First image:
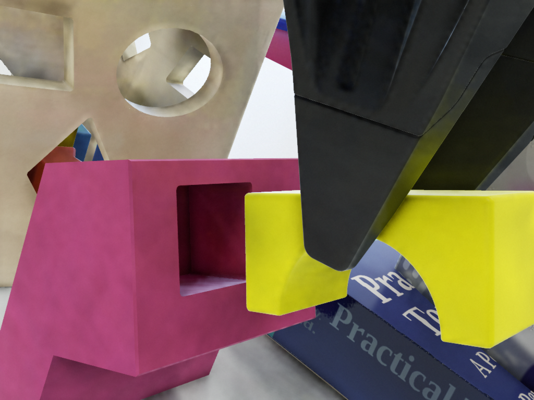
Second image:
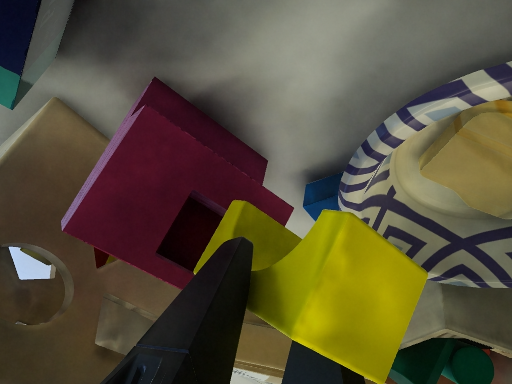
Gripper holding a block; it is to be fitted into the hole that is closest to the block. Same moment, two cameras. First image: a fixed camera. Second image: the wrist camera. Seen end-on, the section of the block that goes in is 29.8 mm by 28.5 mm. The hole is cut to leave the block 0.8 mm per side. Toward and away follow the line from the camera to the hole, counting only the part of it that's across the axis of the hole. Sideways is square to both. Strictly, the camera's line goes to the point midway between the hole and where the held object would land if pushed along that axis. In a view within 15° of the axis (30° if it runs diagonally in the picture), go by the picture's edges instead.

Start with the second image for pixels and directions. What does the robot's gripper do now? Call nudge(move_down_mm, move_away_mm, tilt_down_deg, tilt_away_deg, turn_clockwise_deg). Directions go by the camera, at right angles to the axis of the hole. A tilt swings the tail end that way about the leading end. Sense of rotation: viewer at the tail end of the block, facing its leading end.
nudge(0.3, -5.2, 0, 0, -1)
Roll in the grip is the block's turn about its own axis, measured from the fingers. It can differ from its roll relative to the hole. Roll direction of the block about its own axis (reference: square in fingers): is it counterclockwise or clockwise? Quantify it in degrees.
0.5° clockwise
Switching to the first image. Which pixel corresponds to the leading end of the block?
(281, 246)
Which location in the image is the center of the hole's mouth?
(218, 236)
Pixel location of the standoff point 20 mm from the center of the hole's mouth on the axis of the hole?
(273, 239)
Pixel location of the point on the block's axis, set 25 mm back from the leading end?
(367, 253)
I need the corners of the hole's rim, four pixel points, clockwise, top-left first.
(176, 185), (252, 181), (254, 280), (179, 297)
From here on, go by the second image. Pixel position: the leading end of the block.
(245, 254)
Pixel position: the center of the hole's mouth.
(205, 239)
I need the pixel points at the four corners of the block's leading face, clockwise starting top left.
(232, 198), (292, 239), (257, 308), (190, 272)
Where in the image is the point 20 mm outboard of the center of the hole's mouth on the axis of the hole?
(224, 247)
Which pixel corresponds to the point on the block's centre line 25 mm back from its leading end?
(283, 269)
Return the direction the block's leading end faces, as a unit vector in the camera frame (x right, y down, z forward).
[-0.47, -0.03, 0.88]
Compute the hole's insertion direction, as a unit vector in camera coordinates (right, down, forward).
[-0.46, -0.03, 0.89]
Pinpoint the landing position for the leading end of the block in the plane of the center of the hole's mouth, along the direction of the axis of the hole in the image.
(216, 243)
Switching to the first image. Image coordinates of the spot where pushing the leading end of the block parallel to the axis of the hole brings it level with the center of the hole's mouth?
(205, 241)
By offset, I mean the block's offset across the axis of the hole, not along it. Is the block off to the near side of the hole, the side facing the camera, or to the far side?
near
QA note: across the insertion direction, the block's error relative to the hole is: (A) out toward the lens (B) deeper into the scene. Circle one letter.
A
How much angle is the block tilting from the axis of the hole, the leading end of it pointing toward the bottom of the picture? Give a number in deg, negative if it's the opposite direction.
-0.6
